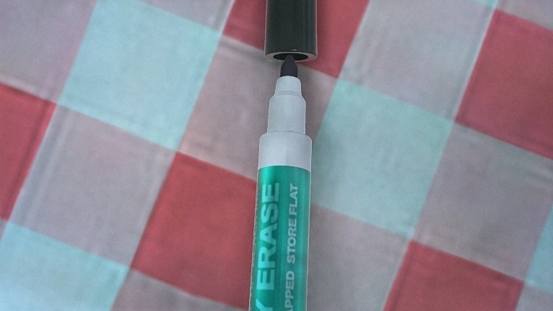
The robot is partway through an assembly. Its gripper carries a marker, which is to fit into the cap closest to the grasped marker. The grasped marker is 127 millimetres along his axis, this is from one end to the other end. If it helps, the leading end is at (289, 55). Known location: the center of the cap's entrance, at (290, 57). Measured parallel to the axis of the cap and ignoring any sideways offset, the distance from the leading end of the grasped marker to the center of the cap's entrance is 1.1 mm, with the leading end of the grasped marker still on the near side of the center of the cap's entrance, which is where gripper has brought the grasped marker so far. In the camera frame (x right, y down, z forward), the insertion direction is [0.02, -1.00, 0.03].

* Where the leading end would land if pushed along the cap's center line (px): (289, 52)
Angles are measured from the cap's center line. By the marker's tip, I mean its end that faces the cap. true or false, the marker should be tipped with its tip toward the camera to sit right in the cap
true
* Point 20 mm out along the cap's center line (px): (289, 121)
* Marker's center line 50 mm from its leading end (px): (281, 222)
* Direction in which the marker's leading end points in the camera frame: [0.05, -0.95, 0.30]
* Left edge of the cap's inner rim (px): (273, 56)
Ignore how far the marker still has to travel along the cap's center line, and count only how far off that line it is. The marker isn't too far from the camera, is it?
No, it isn't.
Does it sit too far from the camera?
No.
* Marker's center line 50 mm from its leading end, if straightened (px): (287, 224)
